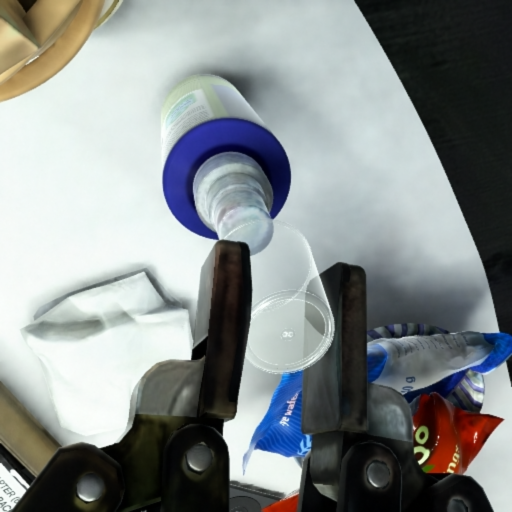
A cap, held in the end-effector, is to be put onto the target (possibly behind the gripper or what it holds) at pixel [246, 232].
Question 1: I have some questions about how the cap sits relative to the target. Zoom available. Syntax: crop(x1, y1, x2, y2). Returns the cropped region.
crop(190, 200, 390, 400)
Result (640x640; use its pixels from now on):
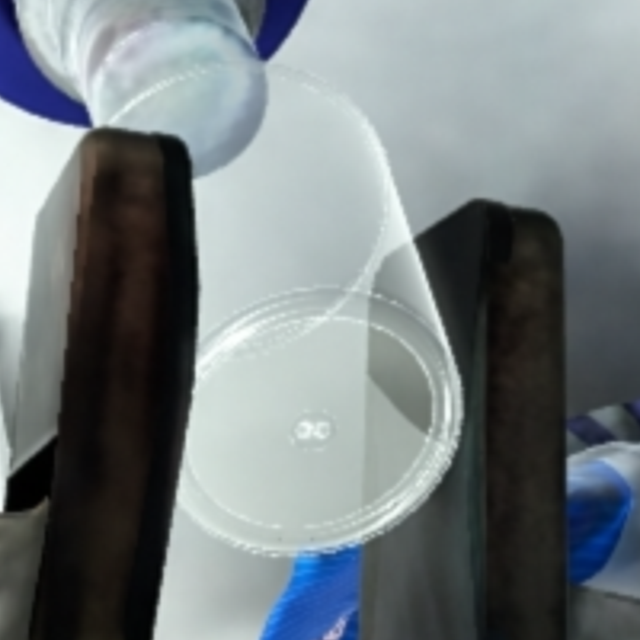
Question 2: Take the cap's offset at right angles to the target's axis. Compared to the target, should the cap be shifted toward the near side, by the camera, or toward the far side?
Toward the far side, 2.3 mm.
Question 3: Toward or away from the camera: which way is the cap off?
Toward the camera
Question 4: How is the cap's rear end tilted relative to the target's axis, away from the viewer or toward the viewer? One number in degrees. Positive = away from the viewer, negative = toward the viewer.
1
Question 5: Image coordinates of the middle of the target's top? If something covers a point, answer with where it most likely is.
[180, 103]
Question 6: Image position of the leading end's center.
[229, 212]
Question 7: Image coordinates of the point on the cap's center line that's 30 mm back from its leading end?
[304, 408]
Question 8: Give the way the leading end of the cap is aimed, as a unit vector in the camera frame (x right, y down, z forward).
[-0.16, -0.42, 0.89]
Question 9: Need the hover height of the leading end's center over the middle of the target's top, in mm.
29.7 mm
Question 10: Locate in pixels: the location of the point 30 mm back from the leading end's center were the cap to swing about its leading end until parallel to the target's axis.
[303, 403]
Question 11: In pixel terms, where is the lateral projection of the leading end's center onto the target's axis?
[232, 238]
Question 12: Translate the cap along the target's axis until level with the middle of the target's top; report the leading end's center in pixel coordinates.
[178, 81]
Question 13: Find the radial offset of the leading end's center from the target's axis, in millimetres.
2.3 mm
